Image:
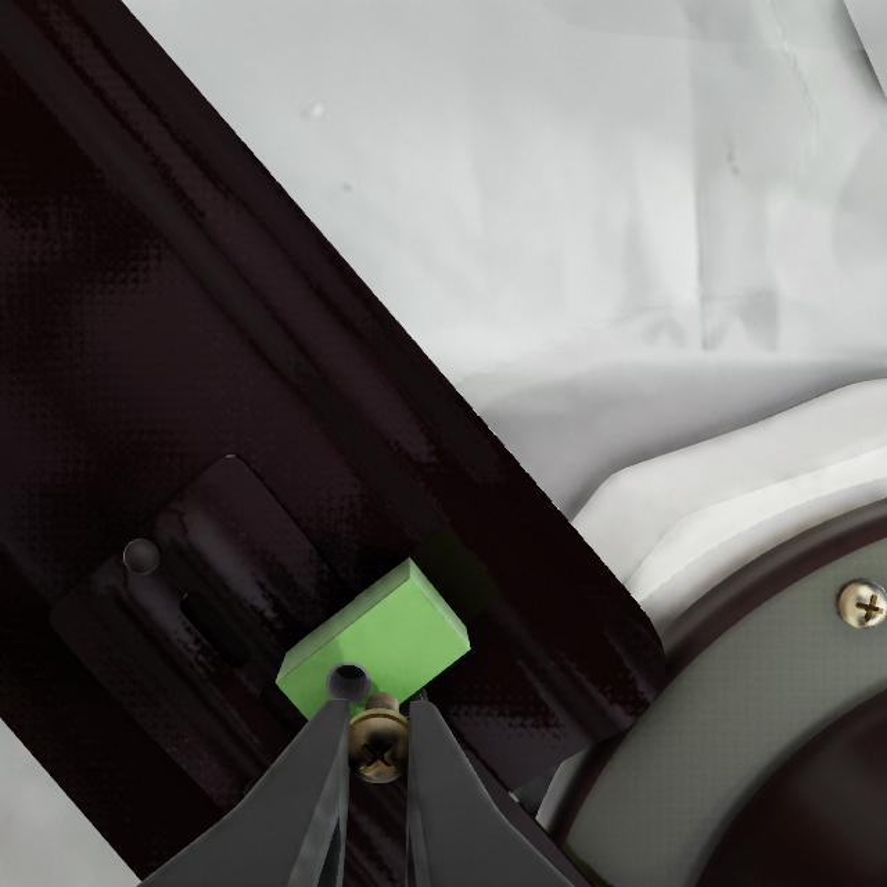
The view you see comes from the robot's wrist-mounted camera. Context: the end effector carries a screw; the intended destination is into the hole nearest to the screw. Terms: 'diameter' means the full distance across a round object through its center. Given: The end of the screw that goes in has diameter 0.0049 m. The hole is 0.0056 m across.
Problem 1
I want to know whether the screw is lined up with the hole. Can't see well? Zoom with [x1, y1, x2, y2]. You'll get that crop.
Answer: [300, 650, 460, 810]
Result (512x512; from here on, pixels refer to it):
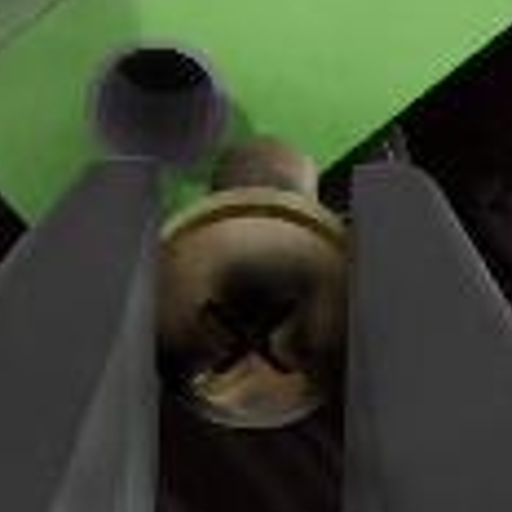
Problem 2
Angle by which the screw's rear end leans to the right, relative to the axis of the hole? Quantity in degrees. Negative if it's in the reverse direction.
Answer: 0
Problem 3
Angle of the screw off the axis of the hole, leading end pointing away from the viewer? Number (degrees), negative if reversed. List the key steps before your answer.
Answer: If it were straight, the screw would be seen about 25° from end-on
It's seen about 32° from end-on
Its rear end leans 32 - 25 = 7° away from the viewer, so its leading end points toward the viewer
So: -7
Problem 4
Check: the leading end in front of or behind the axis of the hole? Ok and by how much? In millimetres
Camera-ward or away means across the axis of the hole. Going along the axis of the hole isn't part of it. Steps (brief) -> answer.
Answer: Leading end at [265, 177], hole at [156, 106]
Gap along the axis ≈ 2.9 mm
Pushed straight in, it lands at [266, 150]
Its miss has a component of 33.7 px away from the viewer
Scale that way ≈ 20.44 px/mm
Offset = 33.7 / 20.44 = 1.6 mm
So: 1.6 mm behind
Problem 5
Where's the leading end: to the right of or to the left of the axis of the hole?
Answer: Right
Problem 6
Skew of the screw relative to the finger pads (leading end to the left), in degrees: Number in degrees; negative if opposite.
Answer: 0
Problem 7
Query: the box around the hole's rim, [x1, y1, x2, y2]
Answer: [95, 47, 217, 164]
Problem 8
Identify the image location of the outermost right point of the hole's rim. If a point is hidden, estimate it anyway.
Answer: [217, 111]
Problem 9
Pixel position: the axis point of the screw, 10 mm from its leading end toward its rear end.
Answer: [254, 307]
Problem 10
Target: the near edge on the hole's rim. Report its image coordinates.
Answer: [162, 47]
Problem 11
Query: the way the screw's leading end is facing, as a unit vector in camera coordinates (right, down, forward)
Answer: [-0.02, -0.25, 0.97]
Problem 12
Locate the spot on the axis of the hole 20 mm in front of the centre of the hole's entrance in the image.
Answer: [123, 316]
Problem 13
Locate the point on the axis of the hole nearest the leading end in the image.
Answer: [152, 132]
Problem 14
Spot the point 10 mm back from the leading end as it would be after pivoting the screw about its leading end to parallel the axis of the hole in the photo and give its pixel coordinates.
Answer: [258, 281]
